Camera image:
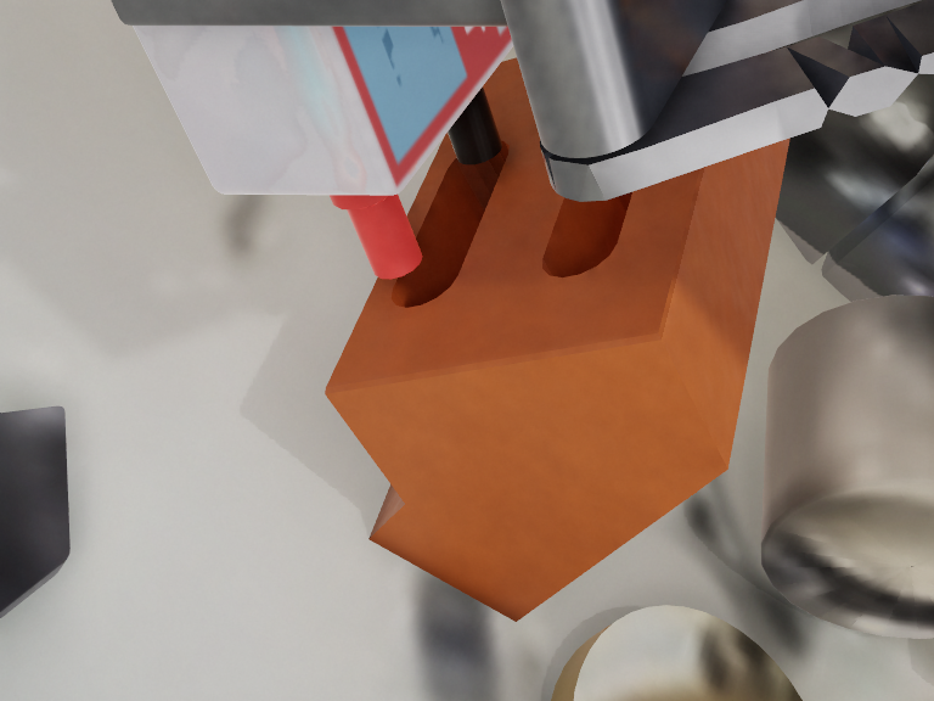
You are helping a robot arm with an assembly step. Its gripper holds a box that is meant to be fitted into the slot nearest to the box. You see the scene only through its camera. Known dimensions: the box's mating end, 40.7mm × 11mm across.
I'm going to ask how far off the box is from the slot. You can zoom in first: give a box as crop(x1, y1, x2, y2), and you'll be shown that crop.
crop(180, 0, 590, 410)
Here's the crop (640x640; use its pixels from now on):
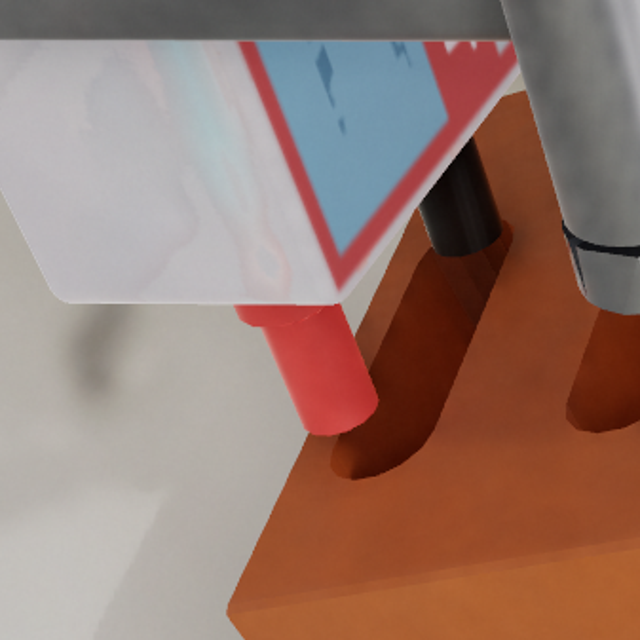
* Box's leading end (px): (406, 319)
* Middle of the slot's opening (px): (425, 341)
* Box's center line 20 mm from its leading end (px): (342, 151)
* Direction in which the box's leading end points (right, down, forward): [0.30, 0.75, 0.59]
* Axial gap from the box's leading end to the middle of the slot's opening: 3.4 mm
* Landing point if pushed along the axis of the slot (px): (421, 344)
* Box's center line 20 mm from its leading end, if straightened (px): (313, 162)
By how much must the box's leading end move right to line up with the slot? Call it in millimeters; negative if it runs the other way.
+0.5
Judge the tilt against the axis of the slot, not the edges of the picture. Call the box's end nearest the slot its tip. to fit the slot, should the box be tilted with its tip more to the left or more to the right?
right
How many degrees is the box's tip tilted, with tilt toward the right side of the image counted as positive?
-9°
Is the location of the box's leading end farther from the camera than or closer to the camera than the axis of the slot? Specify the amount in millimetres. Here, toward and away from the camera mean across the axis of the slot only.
0.1 mm closer
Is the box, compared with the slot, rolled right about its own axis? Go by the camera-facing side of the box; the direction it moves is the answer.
No
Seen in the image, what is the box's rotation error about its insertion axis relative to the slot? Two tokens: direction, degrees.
clockwise 9
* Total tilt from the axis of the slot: 9°
